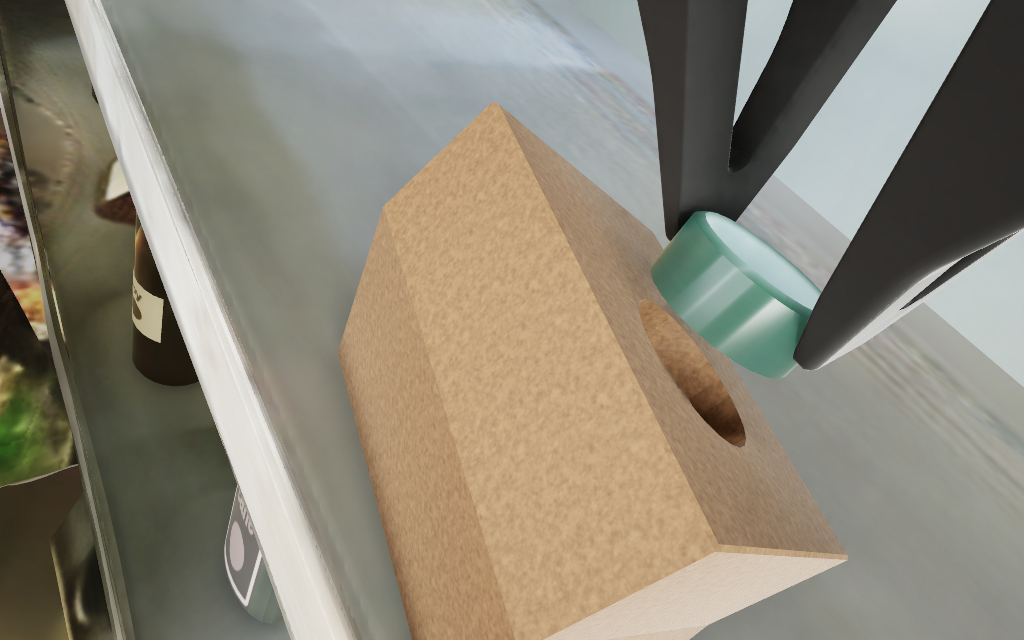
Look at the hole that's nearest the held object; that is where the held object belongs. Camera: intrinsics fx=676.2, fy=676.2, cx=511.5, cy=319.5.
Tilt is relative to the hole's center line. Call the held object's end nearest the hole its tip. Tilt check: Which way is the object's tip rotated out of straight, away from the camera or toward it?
The tip is rotated 8° away from the camera.
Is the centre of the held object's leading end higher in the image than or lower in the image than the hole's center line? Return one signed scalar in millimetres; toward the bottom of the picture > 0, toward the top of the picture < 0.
-5.0
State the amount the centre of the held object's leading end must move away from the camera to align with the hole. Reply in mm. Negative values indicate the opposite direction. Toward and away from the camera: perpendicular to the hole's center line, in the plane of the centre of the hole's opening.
1.2
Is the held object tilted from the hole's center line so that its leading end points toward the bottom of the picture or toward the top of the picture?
Down
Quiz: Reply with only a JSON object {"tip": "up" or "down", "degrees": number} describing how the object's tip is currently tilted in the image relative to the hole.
{"tip": "down", "degrees": 13}
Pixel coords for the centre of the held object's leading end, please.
(718, 316)
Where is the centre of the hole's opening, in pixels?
(692, 369)
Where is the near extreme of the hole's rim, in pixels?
(675, 383)
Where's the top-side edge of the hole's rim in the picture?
(642, 298)
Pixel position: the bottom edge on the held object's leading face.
(785, 376)
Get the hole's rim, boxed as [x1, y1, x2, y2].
[638, 298, 746, 447]
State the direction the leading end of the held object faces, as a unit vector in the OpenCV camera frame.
[-0.53, 0.72, 0.45]
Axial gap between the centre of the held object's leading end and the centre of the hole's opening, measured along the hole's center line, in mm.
8.9 mm
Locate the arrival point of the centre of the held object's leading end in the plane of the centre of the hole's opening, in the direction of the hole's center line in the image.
(674, 346)
